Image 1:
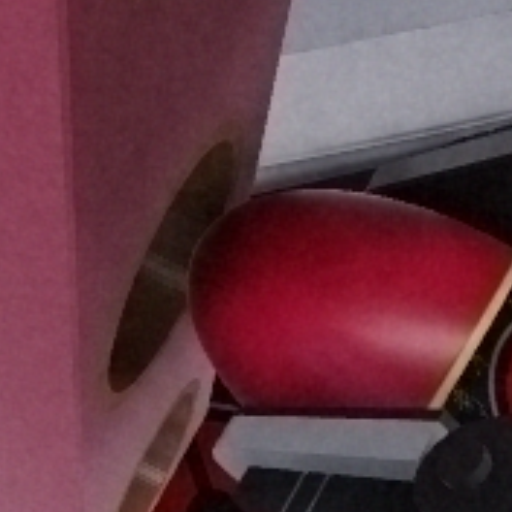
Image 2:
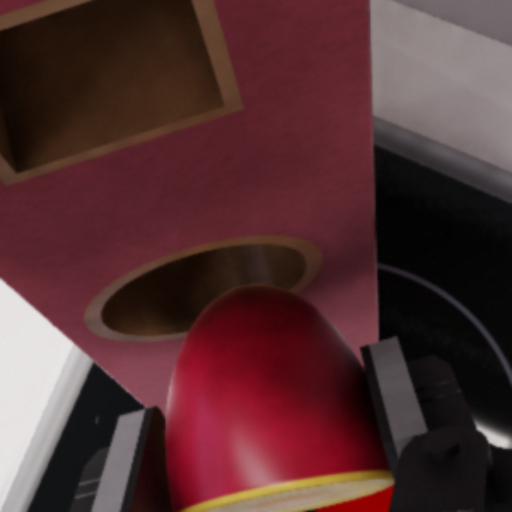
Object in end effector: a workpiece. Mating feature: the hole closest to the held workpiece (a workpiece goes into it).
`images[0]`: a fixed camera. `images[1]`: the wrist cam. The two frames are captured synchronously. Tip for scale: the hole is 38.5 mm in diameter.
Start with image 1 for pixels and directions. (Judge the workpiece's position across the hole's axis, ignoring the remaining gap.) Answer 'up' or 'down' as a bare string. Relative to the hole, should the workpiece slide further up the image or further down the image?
down

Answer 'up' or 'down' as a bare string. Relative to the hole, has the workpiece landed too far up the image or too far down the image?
up

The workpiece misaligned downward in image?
No

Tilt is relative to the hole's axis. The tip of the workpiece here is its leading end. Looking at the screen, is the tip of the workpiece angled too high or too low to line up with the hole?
Too high

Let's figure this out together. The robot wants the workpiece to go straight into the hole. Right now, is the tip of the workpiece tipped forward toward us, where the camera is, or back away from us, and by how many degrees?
Back away from us, 2 degrees.

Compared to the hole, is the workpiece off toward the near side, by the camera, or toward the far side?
Toward the far side, 5.8 mm.

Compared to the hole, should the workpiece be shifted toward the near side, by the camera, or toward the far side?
Toward the near side, 5.8 mm.
